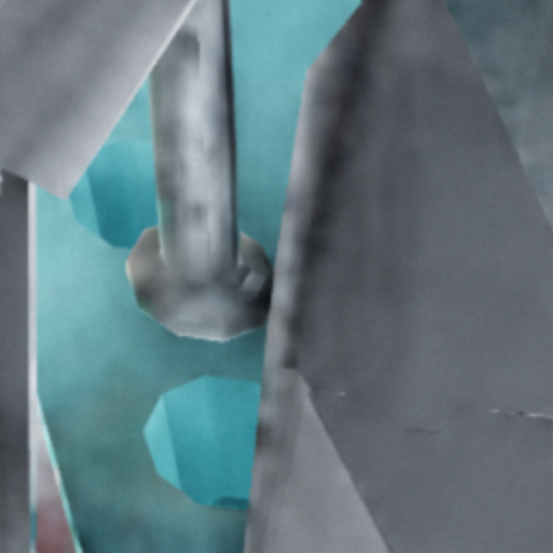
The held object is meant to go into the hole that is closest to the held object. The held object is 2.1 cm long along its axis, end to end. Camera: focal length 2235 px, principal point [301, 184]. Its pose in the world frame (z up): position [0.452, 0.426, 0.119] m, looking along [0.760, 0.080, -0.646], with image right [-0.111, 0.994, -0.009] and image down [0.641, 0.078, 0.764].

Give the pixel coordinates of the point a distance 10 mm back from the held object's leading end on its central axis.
[193, 139]

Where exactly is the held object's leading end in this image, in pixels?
[203, 291]

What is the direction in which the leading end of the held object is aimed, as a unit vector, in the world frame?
[0.98, 0.13, 0.15]

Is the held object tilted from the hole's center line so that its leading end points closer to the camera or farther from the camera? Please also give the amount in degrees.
7.8° closer

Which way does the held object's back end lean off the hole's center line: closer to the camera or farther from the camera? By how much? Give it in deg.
7.8° farther

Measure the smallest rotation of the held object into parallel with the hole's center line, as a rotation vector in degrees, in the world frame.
[-2, 8, 3]

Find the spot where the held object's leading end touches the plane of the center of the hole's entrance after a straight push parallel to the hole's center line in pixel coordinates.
[228, 442]

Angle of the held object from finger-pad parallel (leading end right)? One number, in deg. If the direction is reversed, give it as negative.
6.0

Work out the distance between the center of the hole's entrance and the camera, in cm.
12.4 cm

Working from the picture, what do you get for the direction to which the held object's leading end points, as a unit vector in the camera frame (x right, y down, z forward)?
[0.01, 0.75, 0.66]

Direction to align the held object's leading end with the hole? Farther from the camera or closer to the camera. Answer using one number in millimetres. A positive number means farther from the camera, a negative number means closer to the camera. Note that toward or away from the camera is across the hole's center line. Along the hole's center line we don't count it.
0.1

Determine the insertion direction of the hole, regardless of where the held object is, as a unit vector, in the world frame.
[0.98, 0.18, 0.00]

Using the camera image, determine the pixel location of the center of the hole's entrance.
[227, 441]

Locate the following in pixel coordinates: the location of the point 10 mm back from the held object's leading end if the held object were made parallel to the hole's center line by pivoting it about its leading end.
[181, 161]

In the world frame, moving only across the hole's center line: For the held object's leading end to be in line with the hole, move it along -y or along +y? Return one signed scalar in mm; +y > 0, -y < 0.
-0.1

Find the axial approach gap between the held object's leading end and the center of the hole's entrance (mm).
13.6
